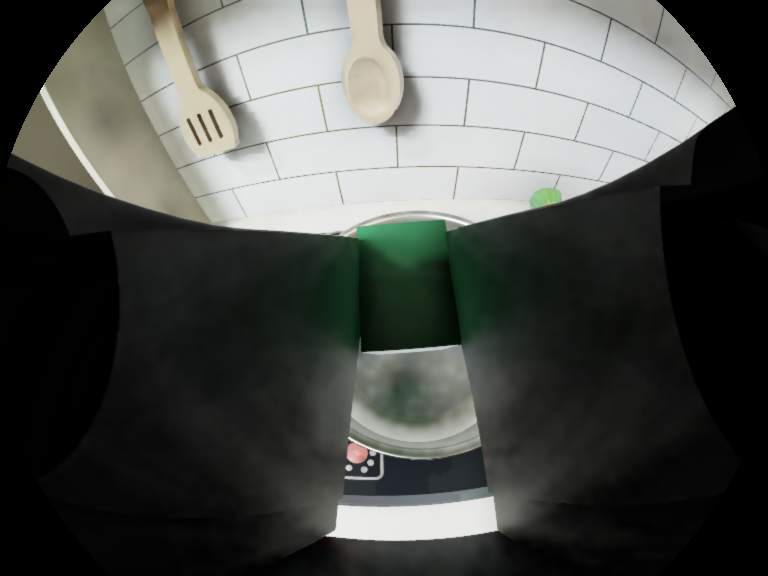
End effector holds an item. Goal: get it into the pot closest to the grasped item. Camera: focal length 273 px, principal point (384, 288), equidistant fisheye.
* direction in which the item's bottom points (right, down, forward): [0.08, 0.26, 0.96]
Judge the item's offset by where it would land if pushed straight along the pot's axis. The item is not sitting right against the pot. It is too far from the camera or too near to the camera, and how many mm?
Too near to the camera, by 2.0 mm.
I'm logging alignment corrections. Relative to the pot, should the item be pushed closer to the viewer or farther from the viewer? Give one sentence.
It should be pushed farther from the viewer.
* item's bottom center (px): (406, 308)
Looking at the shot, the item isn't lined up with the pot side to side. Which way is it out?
Left
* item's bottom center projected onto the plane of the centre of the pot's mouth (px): (406, 313)
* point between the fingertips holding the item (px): (399, 247)
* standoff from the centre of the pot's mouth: 5.3 mm
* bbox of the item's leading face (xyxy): [372, 263, 442, 354]
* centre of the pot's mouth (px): (423, 310)
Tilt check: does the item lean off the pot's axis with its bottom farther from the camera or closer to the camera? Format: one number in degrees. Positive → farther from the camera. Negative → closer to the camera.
16
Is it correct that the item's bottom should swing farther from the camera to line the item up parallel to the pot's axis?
no
